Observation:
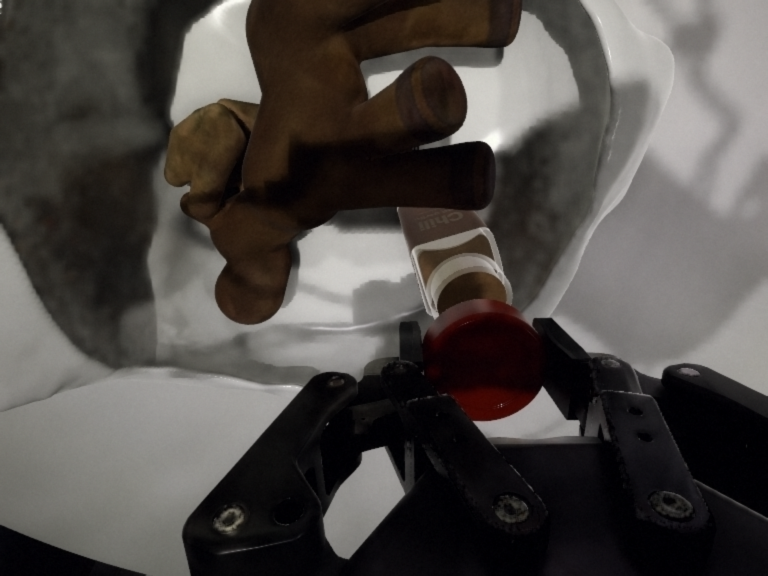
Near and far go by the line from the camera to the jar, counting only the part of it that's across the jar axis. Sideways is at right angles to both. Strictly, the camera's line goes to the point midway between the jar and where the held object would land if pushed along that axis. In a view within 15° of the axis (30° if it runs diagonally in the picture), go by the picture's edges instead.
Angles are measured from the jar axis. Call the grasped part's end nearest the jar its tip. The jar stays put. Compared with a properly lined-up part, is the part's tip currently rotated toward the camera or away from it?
The tip is rotated 12.1° away from the camera.

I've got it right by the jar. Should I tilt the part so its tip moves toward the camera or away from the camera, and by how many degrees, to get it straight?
Tip toward the camera, 12.1°

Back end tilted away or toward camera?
toward

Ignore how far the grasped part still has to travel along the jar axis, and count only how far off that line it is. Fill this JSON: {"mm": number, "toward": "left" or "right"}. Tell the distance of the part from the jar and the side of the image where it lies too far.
{"mm": 6.3, "toward": "left"}

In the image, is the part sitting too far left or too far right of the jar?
Left

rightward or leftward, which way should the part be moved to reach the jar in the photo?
rightward
